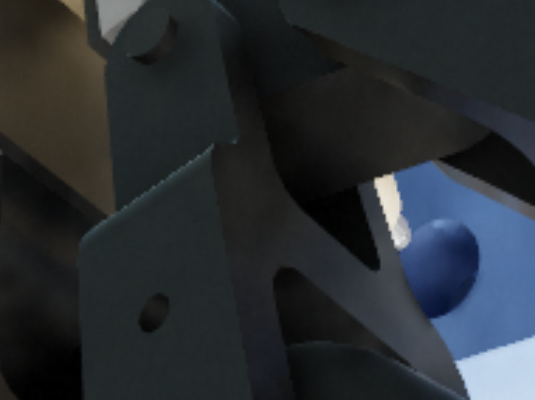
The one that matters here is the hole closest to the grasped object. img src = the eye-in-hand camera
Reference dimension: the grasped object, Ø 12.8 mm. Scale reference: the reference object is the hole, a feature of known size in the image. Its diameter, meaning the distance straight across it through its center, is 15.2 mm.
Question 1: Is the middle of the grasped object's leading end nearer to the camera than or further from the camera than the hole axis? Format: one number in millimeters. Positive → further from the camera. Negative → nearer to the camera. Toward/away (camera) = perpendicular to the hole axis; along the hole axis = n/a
-0.5
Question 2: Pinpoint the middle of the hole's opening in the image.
[435, 267]
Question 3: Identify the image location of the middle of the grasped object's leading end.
[402, 239]
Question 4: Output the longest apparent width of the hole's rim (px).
106 px
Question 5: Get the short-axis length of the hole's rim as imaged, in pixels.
81 px
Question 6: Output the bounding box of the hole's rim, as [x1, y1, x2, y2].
[393, 219, 479, 319]
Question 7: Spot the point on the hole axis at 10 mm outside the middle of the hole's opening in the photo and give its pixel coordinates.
[398, 234]
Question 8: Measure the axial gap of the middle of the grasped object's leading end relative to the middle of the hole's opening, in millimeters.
9.4 mm
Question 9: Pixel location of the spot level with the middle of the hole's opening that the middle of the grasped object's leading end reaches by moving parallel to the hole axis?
[436, 270]
